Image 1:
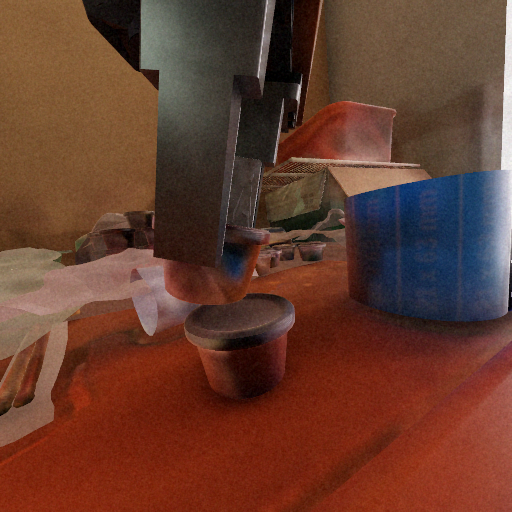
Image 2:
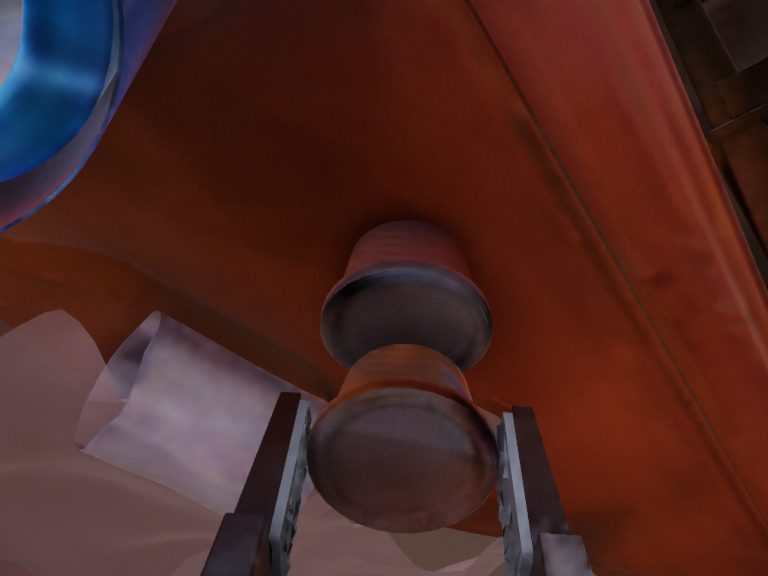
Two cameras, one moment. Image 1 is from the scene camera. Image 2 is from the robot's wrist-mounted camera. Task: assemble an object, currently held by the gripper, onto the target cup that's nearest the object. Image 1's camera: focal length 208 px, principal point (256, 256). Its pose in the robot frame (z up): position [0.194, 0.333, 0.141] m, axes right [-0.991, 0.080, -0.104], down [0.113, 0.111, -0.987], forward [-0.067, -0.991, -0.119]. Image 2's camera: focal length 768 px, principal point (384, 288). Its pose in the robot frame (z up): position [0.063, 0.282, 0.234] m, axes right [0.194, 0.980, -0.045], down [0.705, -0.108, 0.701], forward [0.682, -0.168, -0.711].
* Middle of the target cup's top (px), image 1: (239, 308)
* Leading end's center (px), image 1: (207, 290)
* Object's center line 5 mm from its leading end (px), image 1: (209, 277)
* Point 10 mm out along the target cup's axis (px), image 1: (236, 283)
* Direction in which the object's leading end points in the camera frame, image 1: [-0.15, 0.98, 0.14]
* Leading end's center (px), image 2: (405, 393)
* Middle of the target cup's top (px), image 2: (405, 335)
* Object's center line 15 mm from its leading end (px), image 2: (403, 434)
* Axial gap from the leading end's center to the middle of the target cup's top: 8 mm
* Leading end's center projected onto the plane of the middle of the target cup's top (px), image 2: (406, 367)
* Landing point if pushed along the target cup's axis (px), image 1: (210, 310)
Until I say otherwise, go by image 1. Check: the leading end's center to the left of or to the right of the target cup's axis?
Left
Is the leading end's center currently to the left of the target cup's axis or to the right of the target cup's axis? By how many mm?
Left, 11 mm
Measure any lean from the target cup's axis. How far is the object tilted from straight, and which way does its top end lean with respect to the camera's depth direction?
4 degrees, top end toward the camera
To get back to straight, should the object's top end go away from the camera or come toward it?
Away
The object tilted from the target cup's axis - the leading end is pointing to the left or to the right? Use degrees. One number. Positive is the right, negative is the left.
-14
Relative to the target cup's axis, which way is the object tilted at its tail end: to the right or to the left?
Right
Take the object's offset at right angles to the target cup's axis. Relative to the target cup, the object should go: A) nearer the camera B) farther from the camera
A
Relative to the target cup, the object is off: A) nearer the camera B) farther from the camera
B
